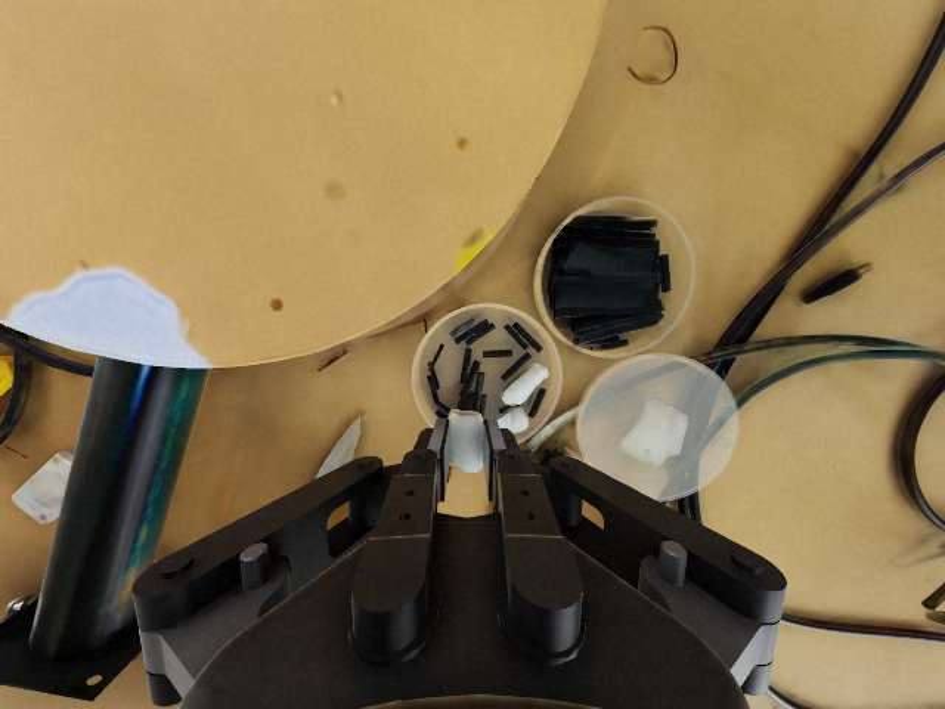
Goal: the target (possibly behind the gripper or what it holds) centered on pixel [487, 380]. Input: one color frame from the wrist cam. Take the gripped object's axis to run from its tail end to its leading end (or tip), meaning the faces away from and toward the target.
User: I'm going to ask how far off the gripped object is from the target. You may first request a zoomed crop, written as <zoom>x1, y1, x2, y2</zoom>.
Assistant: <zoom>340, 220, 680, 560</zoom>
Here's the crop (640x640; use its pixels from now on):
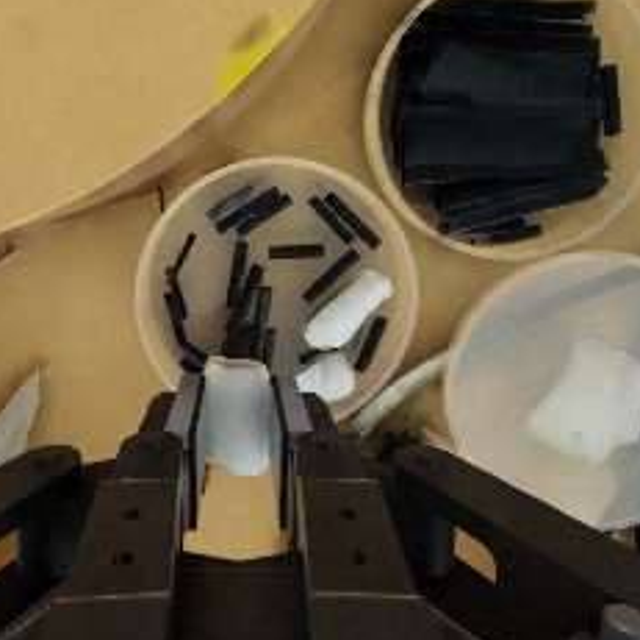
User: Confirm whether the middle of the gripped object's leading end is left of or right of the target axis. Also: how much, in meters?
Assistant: 0.0154 m left
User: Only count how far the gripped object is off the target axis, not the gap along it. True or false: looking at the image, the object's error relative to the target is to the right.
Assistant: False
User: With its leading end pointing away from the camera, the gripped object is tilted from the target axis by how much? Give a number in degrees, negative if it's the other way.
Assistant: 0
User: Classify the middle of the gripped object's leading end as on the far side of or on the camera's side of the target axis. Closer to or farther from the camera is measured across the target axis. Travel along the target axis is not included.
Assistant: far side
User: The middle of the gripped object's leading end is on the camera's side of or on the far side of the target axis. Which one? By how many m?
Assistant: 0.0223 m to the far side
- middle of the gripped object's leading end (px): [237, 410]
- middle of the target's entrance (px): [277, 301]
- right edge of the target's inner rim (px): [413, 285]
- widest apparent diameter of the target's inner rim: 274 px
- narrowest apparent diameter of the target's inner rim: 266 px
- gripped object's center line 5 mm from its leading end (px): [237, 418]
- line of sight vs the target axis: 14°
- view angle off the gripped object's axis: 24°
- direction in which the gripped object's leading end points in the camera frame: [-0.02, -0.15, 0.99]
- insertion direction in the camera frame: [-0.02, -0.15, 0.99]
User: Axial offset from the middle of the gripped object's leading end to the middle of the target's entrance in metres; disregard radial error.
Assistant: Can't tell exactly when looking along the axis: probably 0.0230 to 0.0420 m. A side view would settle it.
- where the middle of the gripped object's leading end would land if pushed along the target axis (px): [237, 373]
